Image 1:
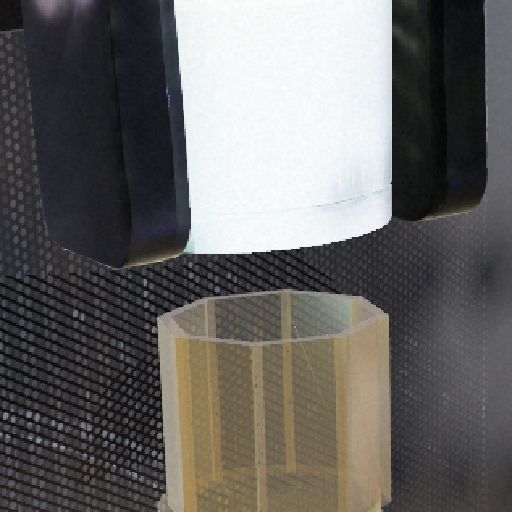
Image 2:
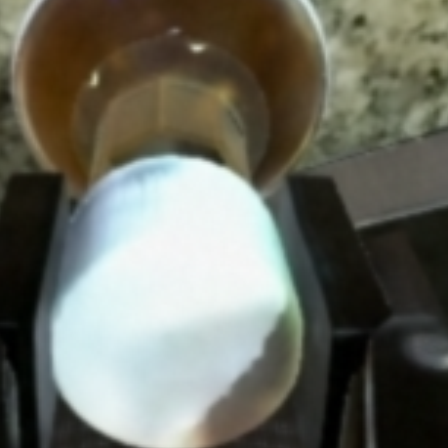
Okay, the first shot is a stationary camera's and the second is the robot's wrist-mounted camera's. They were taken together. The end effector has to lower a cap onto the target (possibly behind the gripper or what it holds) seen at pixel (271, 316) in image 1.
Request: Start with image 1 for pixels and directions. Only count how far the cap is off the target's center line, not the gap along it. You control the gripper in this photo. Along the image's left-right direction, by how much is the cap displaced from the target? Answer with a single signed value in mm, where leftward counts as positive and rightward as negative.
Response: +2 mm
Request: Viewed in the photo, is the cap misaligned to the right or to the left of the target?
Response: Left
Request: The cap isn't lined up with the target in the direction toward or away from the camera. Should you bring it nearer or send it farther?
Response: Nearer
